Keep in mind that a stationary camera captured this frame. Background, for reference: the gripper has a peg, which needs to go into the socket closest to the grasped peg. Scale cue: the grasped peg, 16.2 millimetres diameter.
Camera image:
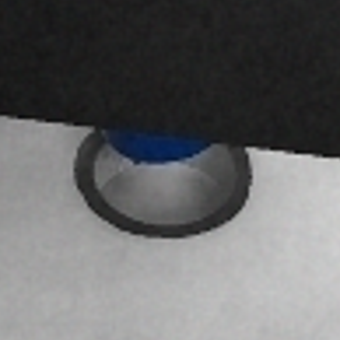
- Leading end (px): (168, 115)
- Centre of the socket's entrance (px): (165, 170)
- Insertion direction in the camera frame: [-0.12, 0.64, 0.75]
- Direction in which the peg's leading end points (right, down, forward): [0.10, 0.61, 0.79]
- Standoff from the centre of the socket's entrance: 4.2 mm
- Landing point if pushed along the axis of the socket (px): (166, 138)

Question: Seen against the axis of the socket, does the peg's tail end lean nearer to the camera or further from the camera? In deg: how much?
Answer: 2.4° nearer

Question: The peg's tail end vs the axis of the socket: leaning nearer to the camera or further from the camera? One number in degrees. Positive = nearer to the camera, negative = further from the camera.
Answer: 2.4

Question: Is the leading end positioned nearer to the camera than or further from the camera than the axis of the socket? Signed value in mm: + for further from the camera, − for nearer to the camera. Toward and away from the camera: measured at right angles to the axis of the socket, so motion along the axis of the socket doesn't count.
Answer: 5.3

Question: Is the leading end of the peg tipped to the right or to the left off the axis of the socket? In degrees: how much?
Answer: 12.7° right

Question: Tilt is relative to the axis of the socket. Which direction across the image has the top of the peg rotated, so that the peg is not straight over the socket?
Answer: Left
